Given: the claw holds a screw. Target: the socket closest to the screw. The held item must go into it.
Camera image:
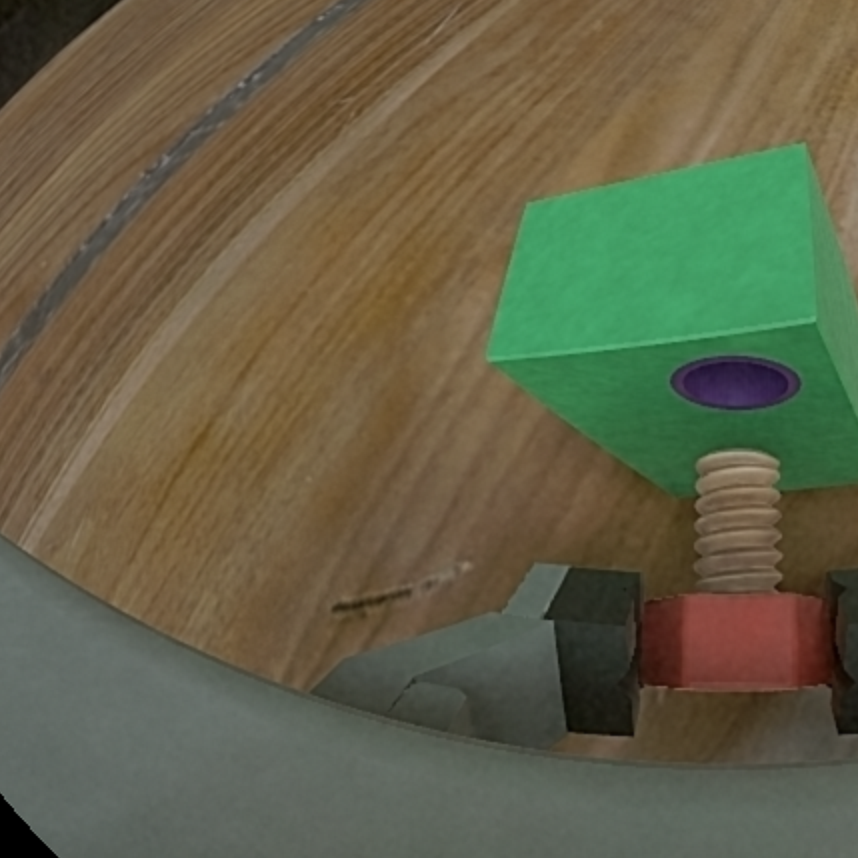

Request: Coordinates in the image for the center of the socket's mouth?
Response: x=735, y=385

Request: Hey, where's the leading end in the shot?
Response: x=737, y=458

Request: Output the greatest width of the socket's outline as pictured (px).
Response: 106 px

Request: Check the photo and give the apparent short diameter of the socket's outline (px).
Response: 44 px

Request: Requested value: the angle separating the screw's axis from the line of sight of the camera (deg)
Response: 72°

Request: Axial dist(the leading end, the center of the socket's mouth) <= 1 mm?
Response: No

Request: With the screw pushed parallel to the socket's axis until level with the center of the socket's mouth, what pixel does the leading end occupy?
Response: x=738, y=412

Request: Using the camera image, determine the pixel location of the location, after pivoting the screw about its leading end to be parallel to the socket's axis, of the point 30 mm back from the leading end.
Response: x=732, y=662

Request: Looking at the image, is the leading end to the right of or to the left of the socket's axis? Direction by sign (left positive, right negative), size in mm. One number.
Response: -0.5

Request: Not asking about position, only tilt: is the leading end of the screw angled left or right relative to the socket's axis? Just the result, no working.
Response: Left

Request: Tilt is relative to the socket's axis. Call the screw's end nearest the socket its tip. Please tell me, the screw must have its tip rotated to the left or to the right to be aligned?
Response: To the right.

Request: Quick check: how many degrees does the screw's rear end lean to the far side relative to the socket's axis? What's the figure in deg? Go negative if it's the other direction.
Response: 0

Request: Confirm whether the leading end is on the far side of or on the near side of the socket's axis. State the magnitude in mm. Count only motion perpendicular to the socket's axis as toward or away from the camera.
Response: Far side, 10.0 mm

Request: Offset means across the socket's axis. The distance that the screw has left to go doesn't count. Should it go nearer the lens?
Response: Yes
